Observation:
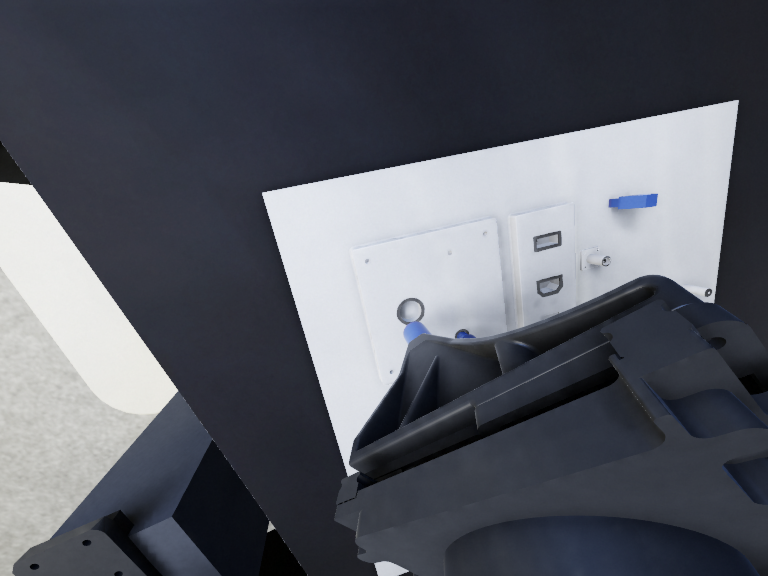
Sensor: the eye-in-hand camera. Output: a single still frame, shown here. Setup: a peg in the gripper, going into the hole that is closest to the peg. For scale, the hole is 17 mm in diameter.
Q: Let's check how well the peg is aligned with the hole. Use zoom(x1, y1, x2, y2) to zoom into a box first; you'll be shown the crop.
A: zoom(350, 270, 450, 370)
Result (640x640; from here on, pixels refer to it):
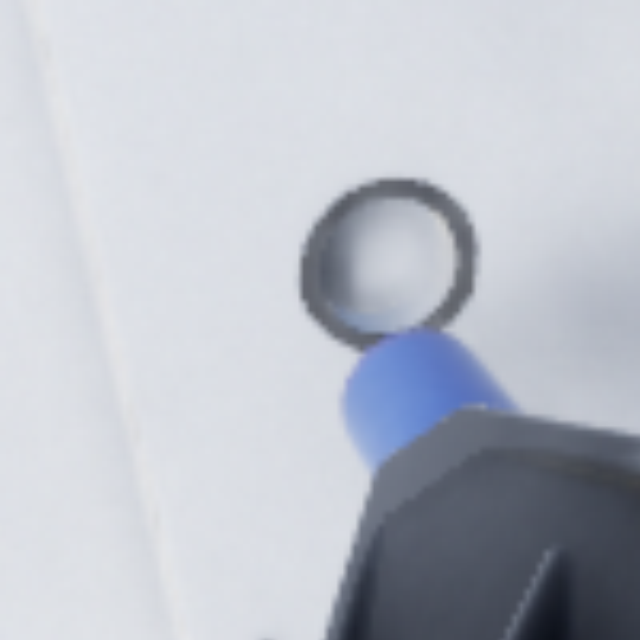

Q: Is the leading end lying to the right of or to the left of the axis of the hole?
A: left

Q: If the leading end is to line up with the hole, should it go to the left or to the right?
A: right

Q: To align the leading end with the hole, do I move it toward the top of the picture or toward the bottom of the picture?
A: up

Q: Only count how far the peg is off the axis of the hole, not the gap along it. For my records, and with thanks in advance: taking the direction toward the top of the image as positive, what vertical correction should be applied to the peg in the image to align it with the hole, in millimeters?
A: +5.3 mm

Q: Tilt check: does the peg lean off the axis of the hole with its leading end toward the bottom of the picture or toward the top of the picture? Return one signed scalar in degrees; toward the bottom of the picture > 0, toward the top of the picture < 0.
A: 0.5

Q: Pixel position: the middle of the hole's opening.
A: [389, 267]

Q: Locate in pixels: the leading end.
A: [414, 400]

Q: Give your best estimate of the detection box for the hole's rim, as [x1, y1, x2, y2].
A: [318, 199, 458, 336]

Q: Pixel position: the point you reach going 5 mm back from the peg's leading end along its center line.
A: [427, 418]

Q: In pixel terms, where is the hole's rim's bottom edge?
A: [387, 336]

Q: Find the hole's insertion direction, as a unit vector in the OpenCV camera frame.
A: [-0.18, -0.24, 0.95]

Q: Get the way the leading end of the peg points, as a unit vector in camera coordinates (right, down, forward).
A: [-0.17, -0.23, 0.96]

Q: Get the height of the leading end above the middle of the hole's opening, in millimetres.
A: 26.9

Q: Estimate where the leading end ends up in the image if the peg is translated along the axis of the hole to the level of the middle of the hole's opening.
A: [350, 312]

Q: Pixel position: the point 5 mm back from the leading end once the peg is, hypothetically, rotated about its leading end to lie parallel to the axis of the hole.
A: [428, 419]

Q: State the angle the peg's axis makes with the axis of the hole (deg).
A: 0.8

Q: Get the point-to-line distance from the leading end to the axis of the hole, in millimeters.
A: 7.0
